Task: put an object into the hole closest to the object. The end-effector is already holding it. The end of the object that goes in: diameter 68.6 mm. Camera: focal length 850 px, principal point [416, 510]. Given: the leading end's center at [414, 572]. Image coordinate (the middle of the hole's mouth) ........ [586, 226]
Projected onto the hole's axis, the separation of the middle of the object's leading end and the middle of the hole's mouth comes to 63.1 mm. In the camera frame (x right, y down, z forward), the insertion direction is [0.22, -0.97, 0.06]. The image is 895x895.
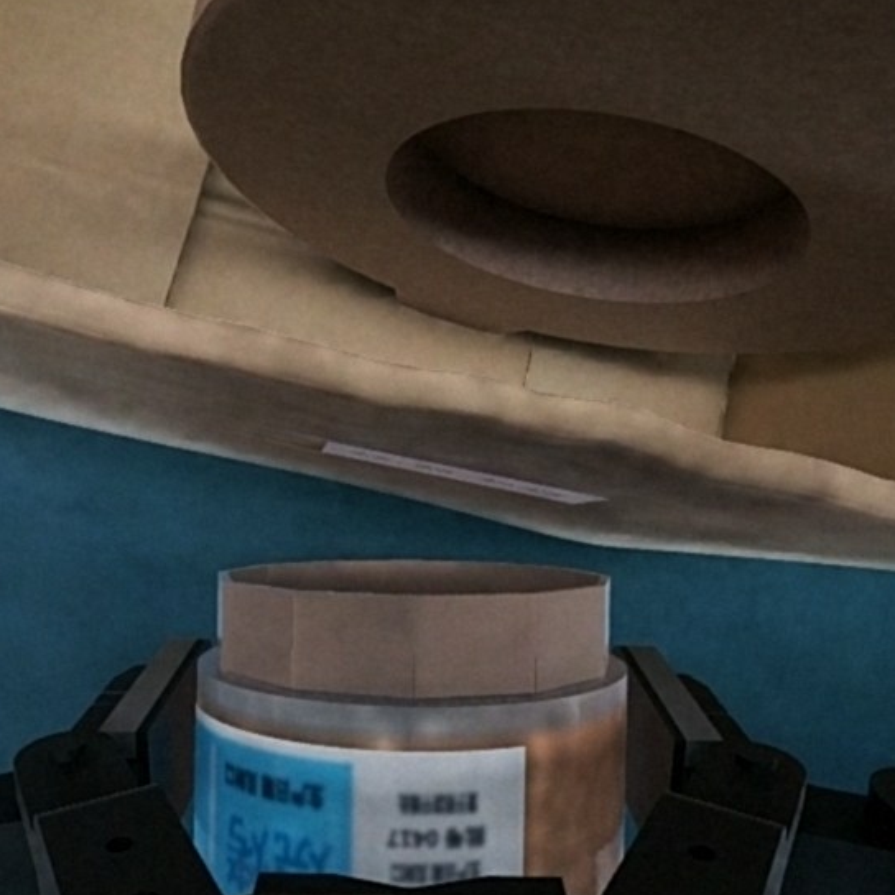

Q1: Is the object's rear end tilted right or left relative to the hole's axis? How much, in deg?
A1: 11° right

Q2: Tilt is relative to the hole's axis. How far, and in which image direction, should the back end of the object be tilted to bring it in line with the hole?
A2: 11° to the left

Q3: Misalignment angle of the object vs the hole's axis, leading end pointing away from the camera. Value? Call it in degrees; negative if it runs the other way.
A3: -5

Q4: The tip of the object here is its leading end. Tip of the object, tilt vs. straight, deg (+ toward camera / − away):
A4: 5°

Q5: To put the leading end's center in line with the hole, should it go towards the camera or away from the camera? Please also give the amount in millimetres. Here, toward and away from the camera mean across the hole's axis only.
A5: 0.9 mm away
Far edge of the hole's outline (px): [562, 293]
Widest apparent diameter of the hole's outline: 428 px
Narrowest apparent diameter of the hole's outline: 184 px
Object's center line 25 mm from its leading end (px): [411, 724]
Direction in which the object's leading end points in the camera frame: [0.02, -1.00, -0.01]
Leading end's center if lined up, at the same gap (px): [506, 593]
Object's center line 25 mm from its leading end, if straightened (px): [380, 723]
